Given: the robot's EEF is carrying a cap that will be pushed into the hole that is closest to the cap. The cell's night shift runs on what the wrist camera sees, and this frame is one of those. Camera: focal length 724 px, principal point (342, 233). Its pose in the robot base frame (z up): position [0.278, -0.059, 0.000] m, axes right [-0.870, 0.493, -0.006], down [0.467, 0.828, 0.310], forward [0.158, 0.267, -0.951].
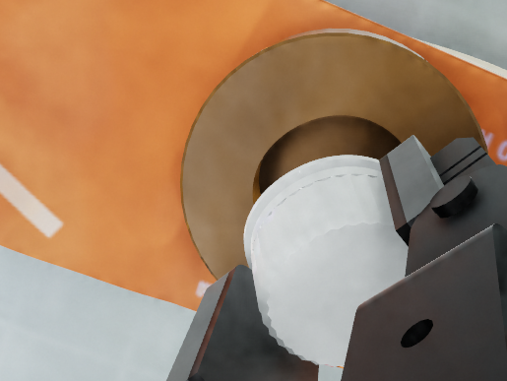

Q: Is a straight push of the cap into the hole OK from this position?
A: No. Tilt the cap's back end 8.7° left and 11.4° toward the camera, pivoting on its leading end. Then slide it straight in.
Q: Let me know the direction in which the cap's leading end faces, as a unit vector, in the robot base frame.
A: [0.02, -0.25, -0.97]
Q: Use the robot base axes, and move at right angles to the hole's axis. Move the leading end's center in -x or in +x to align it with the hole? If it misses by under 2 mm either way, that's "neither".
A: neither
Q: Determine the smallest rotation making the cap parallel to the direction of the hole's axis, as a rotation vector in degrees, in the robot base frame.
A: [14, 1, 0]
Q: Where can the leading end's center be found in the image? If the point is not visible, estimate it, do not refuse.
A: (336, 235)
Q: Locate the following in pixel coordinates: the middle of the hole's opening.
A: (335, 194)
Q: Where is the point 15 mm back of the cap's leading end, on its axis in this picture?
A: (348, 283)
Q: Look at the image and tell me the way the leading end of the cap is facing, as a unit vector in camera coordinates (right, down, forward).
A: [-0.13, -0.49, 0.86]
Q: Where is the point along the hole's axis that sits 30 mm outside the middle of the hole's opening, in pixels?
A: (333, 241)
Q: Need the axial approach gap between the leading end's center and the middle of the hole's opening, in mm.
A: 26.3 mm
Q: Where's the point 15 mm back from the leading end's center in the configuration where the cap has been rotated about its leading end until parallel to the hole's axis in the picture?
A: (335, 266)
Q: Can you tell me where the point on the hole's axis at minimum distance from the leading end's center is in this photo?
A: (333, 234)
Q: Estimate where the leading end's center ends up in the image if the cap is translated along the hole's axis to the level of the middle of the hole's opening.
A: (338, 195)
